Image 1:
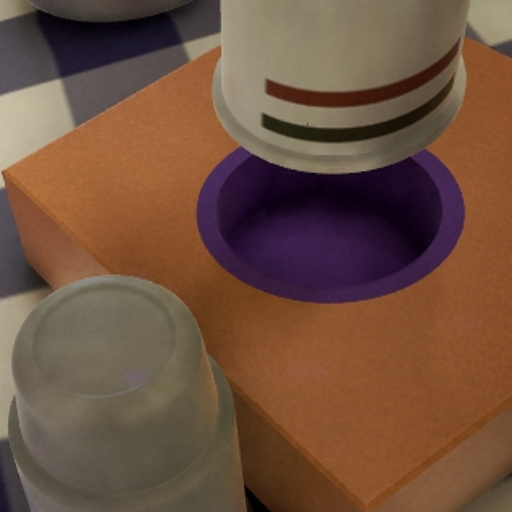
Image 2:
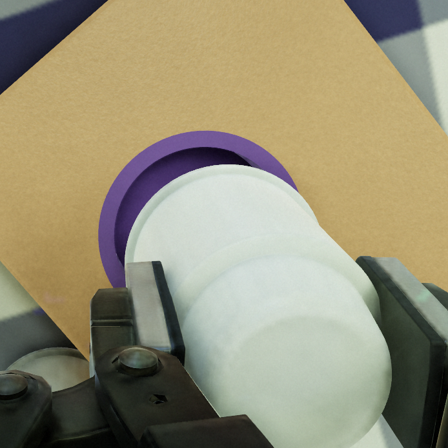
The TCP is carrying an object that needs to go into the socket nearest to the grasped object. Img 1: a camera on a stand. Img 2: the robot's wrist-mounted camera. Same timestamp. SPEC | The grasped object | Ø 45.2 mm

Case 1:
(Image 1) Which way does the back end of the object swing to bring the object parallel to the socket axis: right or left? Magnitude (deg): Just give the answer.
Left, 1°
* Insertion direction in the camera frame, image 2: [0.03, -0.20, 0.98]
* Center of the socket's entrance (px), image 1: (325, 205)
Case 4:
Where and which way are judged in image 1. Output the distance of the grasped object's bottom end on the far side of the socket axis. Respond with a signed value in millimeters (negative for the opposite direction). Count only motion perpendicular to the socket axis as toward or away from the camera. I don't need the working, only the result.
-1
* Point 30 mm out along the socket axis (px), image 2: (220, 256)
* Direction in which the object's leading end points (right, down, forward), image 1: [0.20, 0.56, 0.80]
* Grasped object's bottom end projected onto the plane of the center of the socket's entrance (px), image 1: (326, 207)
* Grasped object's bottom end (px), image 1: (334, 89)
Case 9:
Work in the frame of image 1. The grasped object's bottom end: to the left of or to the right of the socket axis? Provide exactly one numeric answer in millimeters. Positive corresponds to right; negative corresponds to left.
0
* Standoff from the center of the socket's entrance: 31 mm
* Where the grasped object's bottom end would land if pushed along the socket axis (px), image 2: (202, 236)
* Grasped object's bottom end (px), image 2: (222, 260)
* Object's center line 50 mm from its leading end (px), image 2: (271, 340)
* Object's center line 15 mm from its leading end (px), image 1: (339, 24)
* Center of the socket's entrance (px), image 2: (201, 234)
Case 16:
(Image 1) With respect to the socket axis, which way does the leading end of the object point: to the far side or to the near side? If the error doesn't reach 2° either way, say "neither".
Far side
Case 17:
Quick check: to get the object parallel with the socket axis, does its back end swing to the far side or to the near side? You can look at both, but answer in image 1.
Far side
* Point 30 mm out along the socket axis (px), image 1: (332, 92)
